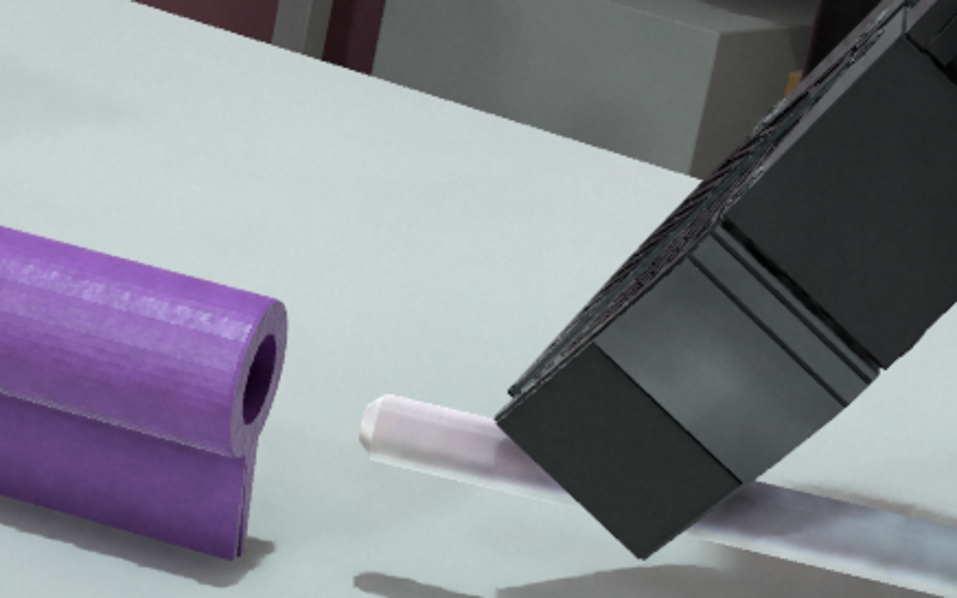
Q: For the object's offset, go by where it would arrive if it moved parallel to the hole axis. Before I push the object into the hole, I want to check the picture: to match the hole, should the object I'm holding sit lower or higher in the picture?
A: higher
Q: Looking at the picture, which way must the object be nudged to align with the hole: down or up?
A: Up
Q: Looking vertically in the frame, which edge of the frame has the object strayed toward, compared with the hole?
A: The bottom edge
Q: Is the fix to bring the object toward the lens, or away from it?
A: Toward the lens, 8.7 mm.
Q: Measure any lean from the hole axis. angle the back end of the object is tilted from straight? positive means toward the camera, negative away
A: -5°
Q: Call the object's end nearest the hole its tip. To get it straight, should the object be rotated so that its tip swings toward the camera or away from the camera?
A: Away from the camera
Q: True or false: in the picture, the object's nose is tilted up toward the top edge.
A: False
